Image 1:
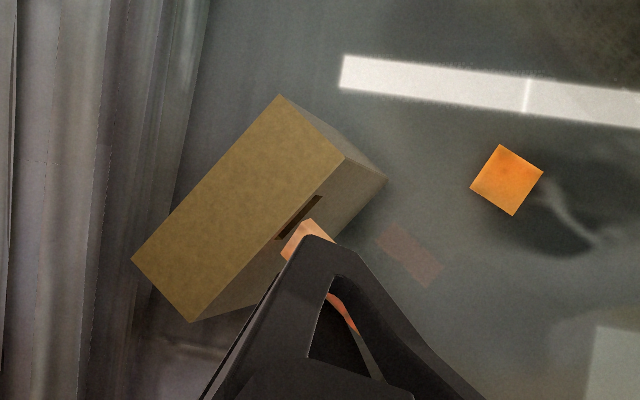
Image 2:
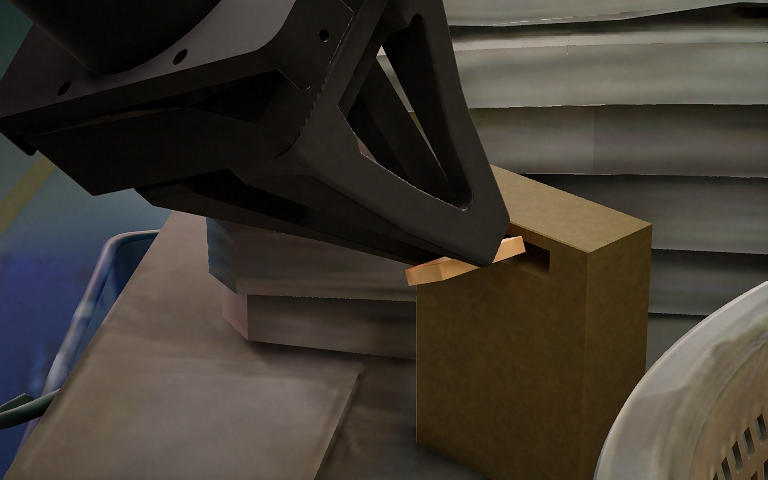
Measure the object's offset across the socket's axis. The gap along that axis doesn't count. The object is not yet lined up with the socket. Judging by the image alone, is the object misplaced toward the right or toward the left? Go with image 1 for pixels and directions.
Toward the left

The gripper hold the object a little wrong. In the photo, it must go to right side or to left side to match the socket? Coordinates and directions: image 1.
Right side

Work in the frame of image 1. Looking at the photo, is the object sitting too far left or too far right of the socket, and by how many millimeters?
Too far left, 4 mm

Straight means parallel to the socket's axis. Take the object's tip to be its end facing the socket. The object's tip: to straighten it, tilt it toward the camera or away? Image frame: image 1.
Toward, by 4.7°.

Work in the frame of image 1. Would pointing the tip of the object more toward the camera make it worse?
No

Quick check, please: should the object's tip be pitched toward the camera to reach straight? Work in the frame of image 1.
Yes

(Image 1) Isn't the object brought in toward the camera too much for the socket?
Yes

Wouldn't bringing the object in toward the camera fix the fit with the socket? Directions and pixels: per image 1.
No

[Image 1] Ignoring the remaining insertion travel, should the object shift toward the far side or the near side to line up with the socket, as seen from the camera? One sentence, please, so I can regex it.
It should shift toward the far side.
